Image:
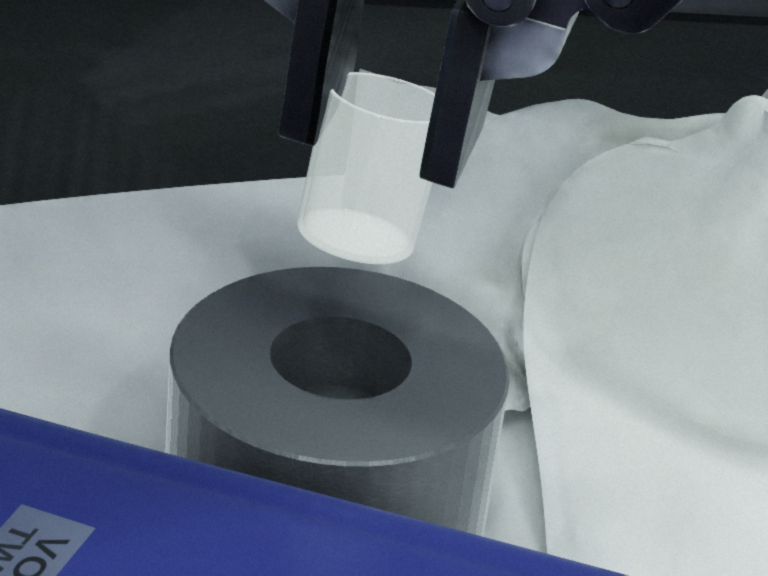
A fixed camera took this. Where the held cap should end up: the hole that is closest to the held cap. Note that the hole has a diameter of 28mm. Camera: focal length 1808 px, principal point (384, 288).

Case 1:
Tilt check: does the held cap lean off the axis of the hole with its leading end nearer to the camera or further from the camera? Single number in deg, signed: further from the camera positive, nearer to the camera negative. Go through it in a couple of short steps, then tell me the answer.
Leading end at (354, 238)
20 mm back along its center line: (378, 141)
If it were straight, that would be at (364, 145)
The difference has a component of 7.1 px further from the camera
At about 2.59 px/mm, that's 7.1 / 2.59 = 2.7 mm
Its tail end leans asin(2.7 / 20) = 8° that way, so its leading end points nearer to the camera
Answer: -8
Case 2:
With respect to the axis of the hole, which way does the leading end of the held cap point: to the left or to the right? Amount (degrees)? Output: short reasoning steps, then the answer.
Leading end at (354, 238)
20 mm back along its center line: (378, 141)
If it were straight, that would be at (364, 145)
The difference has a component of 13.9 px to the right
At about 5.45 px/mm, that's 13.9 / 5.45 = 2.6 mm
Its tail end leans asin(2.6 / 20) = 7° that way, so its leading end points to the left
Answer: left, 7 degrees
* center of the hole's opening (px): (341, 356)
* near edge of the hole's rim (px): (336, 398)
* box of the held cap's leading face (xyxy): [295, 212, 412, 266]
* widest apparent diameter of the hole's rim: 142 px
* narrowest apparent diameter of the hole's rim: 81 px
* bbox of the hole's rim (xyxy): [269, 317, 411, 399]
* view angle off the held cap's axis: 67 degrees
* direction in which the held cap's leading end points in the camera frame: [-0.23, 0.88, 0.41]
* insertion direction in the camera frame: [-0.10, 0.84, 0.54]
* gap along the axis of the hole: 27.2 mm
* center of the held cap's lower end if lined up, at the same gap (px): (353, 239)
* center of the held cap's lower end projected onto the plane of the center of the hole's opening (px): (342, 356)
